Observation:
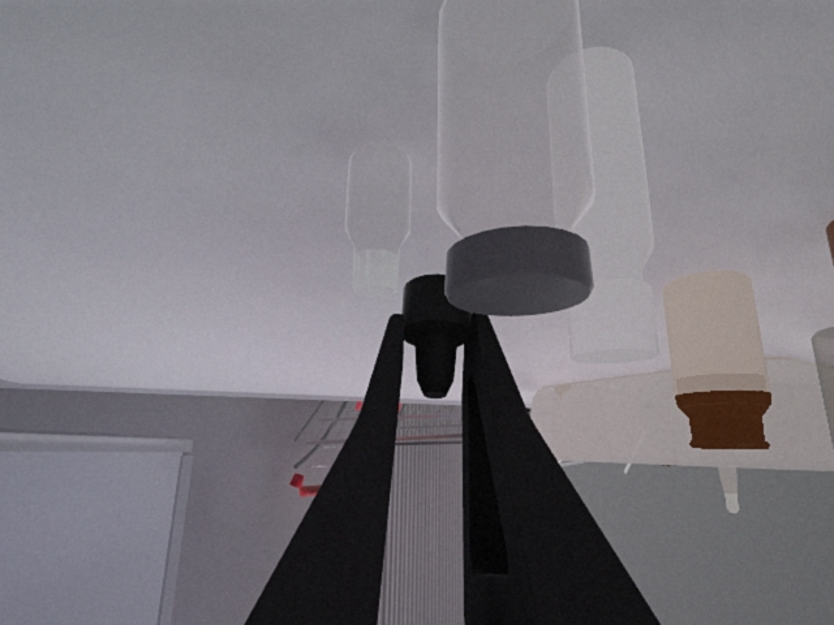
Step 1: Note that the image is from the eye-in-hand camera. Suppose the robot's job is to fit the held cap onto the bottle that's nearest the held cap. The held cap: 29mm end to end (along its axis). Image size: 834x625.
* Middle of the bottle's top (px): x=375, y=290
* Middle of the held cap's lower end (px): x=437, y=291
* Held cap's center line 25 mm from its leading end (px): x=436, y=379
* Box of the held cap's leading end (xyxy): [403, 273, 470, 307]
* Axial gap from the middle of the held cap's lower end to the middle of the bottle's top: 3.6 mm
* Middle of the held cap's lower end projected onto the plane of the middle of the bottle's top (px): x=437, y=278
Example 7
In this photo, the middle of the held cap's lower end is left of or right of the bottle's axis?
Right
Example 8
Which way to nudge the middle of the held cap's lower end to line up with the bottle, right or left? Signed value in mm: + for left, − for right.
17.3
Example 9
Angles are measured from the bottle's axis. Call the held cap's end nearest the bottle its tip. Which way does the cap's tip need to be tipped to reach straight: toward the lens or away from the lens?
Toward the lens, by 12°.
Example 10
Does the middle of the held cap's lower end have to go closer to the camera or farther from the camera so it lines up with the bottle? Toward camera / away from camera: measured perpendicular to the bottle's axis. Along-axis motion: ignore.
Farther
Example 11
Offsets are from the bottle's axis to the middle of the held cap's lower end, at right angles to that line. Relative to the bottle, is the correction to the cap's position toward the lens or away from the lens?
Away from the lens
